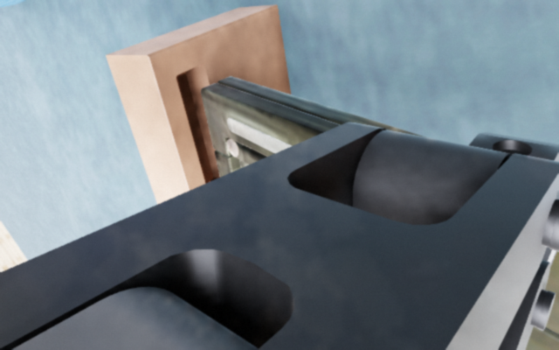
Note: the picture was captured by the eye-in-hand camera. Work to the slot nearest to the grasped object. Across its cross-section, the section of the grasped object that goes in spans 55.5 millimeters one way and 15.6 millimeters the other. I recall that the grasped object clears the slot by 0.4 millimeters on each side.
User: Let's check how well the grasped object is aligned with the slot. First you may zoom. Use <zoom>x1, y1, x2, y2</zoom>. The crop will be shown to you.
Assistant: <zoom>120, 20, 350, 250</zoom>
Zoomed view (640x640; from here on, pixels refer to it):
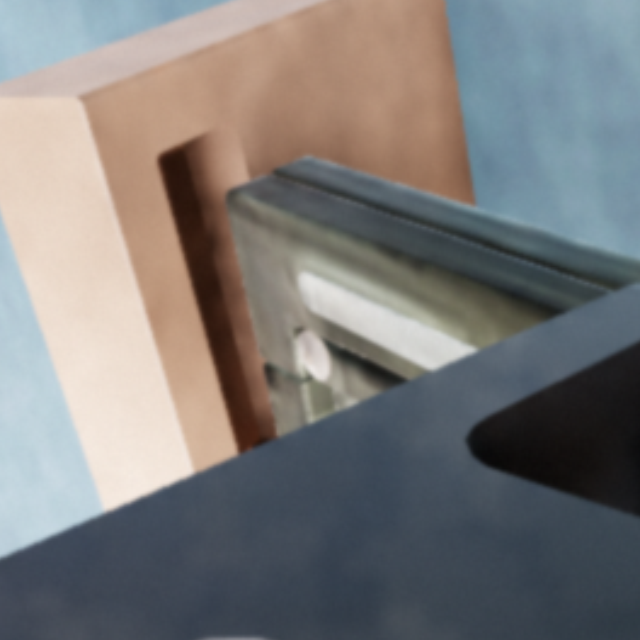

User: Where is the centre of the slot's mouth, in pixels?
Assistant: (243, 318)

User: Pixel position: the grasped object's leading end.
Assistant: (300, 340)

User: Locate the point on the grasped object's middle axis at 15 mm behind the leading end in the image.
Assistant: (357, 369)

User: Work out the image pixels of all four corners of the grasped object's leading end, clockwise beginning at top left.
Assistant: (218, 186), (309, 152), (367, 466), (292, 508)

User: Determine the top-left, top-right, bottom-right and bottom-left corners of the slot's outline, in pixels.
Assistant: (155, 155), (234, 119), (315, 450), (251, 501)

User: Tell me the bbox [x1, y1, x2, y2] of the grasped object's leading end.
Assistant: [218, 152, 367, 508]

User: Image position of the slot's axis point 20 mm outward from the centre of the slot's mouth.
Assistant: (346, 331)

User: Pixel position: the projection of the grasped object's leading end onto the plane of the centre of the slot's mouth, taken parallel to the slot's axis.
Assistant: (275, 336)

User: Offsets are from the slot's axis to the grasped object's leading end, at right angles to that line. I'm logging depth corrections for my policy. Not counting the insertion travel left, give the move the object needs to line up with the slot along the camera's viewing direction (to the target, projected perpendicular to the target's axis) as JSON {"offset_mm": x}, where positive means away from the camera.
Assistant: {"offset_mm": -7.7}

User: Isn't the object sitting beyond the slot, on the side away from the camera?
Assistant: Yes

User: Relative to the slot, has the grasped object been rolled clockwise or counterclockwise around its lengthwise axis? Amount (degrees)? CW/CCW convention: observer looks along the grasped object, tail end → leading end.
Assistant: 1 degree counterclockwise

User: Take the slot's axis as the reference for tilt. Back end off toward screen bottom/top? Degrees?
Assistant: Toward screen bottom, 11°

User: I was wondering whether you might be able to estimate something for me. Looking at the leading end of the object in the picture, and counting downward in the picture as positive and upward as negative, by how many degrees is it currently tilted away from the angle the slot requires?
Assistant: -11°

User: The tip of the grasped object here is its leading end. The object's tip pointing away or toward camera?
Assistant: away

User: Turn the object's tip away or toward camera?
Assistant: toward
